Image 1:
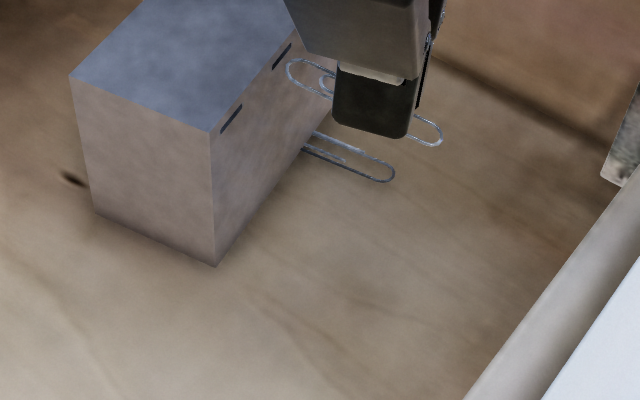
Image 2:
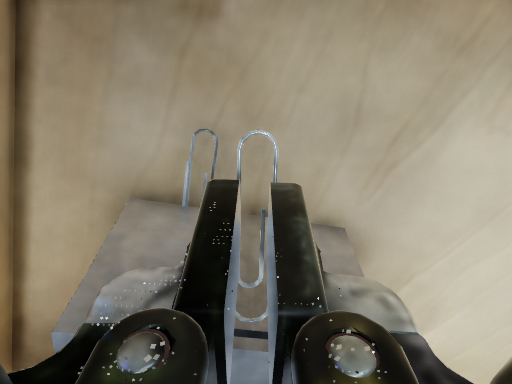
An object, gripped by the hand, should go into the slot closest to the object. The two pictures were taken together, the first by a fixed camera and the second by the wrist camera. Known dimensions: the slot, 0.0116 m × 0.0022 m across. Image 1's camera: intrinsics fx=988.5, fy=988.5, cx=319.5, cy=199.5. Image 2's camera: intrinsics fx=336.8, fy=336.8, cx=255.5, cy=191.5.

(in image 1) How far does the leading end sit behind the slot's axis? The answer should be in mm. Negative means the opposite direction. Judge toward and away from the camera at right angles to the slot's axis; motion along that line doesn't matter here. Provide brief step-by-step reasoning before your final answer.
Image 1: leading end at [285, 64], slot at [281, 56]
Image 2: leading end at [250, 322], slot at [248, 333]
Let g be the gap along the axis, d the offset away from image 1's camera, and s the offset downward in image 1
s ≈ 1.7 mm
In image 1 it looks 1.9 mm out along the axis: 0.94 g + 0.34 d = 1.9
In image 2 it looks -0.2 mm across the axis (right is positive): -0.84 d + 0.54 s = -0.2
Solving: g = 1.5 mm, d = 1.3 mm
Answer: 1.3
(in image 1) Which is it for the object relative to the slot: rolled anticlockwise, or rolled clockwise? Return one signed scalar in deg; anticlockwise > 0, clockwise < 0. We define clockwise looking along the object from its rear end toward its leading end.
-1
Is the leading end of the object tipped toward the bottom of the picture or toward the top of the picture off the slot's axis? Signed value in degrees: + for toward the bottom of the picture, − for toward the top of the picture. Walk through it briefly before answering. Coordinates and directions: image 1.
Leading end at [285, 64]
30 mm back along its center line: [382, 109]
If it were straight, that would be at [382, 101]
The difference has a component of 8.2 px toward the bottom of the picture
At about 3.63 px/mm, that's 8.2 / 3.63 = 2.3 mm
Its rear end leans asin(2.3 / 30) = 4° that way, so its leading end points toward the top of the picture
Answer: -4
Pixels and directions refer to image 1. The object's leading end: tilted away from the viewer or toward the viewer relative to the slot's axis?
Toward
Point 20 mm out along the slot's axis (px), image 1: [346, 80]
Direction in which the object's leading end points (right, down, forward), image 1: [-0.91, -0.42, -0.03]
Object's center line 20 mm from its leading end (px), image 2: [252, 252]
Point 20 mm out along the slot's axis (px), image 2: [263, 276]
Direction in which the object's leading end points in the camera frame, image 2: [-0.03, 0.96, 0.28]
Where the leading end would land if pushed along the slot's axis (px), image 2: [249, 326]
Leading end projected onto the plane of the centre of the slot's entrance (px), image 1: [281, 62]
